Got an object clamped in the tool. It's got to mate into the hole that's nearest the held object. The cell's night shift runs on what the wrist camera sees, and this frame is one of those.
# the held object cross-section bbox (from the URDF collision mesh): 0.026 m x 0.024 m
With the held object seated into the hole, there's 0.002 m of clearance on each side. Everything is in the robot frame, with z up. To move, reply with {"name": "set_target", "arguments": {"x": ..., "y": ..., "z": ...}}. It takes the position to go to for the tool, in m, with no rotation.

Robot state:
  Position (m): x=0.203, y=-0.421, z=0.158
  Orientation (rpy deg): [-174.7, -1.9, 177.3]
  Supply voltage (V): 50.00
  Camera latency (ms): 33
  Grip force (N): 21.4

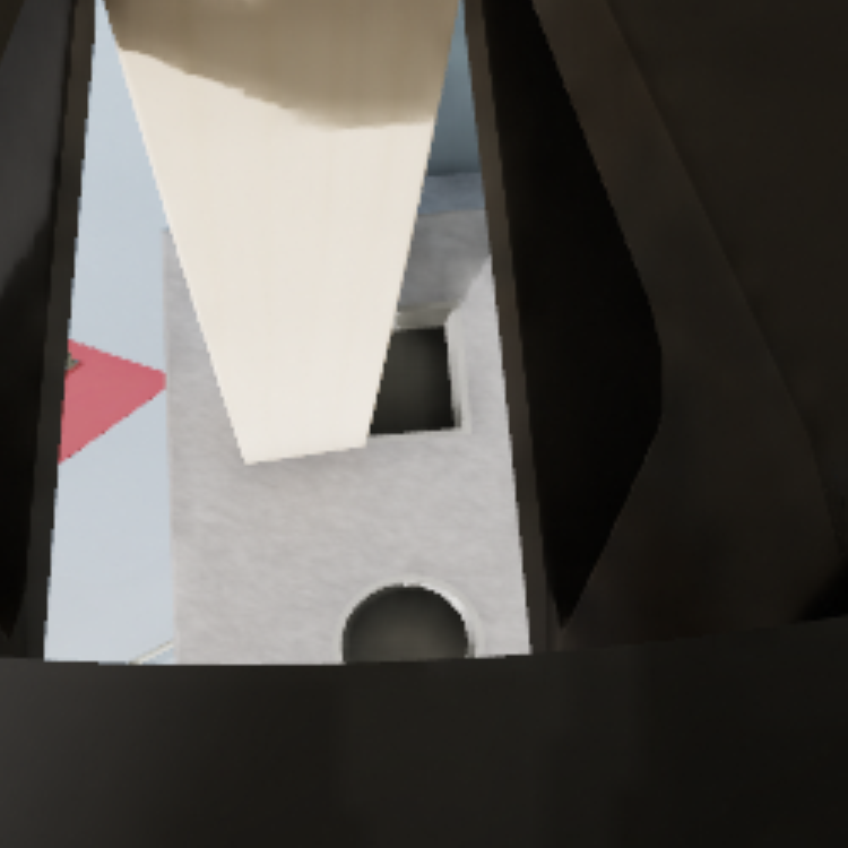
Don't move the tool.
{"name": "set_target", "arguments": {"x": 0.203, "y": -0.421, "z": 0.158}}
